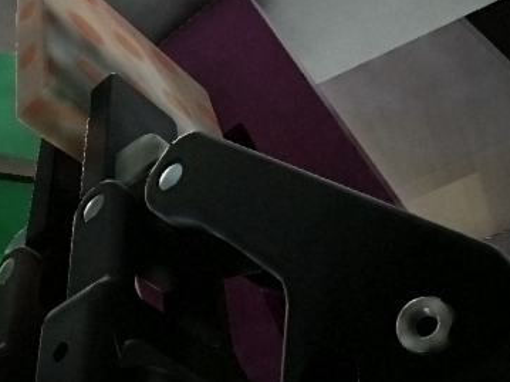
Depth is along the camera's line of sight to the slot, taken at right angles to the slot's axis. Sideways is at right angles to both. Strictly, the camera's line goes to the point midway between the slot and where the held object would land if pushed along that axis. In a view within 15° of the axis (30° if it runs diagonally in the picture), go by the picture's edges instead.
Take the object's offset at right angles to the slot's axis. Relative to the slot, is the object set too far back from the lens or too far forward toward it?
Too far back from the lens, 13.9 mm.

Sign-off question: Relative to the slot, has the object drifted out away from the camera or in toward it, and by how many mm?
Out away from the camera, 13.9 mm

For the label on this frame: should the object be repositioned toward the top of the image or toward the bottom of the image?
Bottom

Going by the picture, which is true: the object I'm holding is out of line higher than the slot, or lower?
higher

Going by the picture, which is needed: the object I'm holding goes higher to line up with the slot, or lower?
lower

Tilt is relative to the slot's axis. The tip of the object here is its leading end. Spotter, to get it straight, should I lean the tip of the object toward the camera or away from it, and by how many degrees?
Away from the camera, 5.5°

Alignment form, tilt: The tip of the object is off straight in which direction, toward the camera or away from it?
The tip is off straight by 5.5° toward the camera.

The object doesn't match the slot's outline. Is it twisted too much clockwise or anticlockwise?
clockwise
